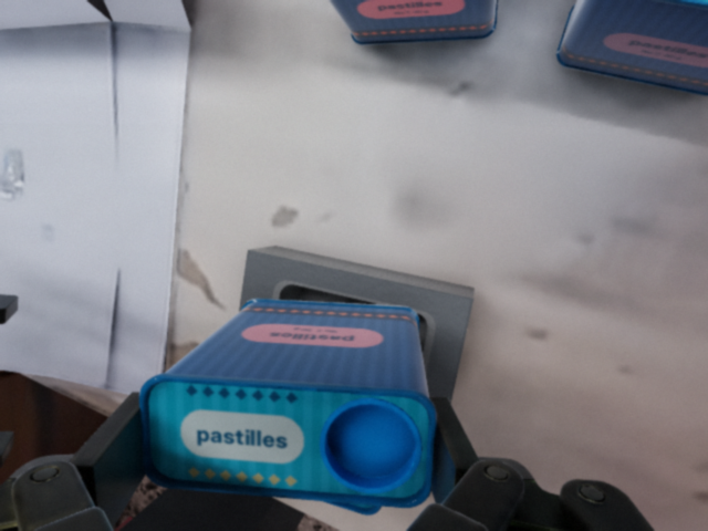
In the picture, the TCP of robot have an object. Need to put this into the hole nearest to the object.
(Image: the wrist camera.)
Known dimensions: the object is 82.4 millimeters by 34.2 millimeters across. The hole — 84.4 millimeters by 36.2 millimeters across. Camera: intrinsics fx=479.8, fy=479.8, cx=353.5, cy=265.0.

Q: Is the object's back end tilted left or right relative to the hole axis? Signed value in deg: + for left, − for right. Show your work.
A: Leading end at (329, 337)
50 mm back along its center line: (310, 380)
If it were straight, that would be at (288, 371)
The difference has a component of 21.7 px right
At about 2.6 px/mm, that's 21.7 / 2.6 = 8.3 mm
Its back end leans asin(8.3 / 50) = 10° that way, so its leading end points left
Answer: -10
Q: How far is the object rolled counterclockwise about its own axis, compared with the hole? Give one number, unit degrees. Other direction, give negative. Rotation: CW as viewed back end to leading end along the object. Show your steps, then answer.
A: Across its leading end, its midline runs from (242, 332) to (418, 342)
Matched to the hole, that would run from (243, 321) to (416, 354)
So it's rolled about 8° counterclockwise
Answer: 8
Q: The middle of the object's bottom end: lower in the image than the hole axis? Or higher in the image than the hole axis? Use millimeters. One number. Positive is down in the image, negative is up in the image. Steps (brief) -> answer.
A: Leading end at (329, 337), hole at (347, 330)
Gap along the axis ≈ 39.8 mm
Pushed straight in, it lands at (350, 319)
Its miss has a component of 10.9 px up in the image
Scale that way ≈ 1.8 px/mm
Offset = 10.9 / 1.8 = 6.1 mm
Answer: -6.1
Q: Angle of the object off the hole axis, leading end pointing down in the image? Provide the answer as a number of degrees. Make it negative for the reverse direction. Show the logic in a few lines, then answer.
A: Leading end at (329, 337)
50 mm back along its center line: (310, 380)
If it were straight, that would be at (288, 371)
The difference has a component of 8.0 px down in the image
At about 2.67 px/mm, that's 8.0 / 2.67 = 3.0 mm
Its back end leans asin(3.0 / 50) = 3° that way, so its leading end points up in the image
Answer: -3
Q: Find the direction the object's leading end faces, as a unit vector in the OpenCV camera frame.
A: [0.08, -0.16, 0.98]
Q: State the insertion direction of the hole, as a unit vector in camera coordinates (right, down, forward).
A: [0.25, -0.10, 0.96]
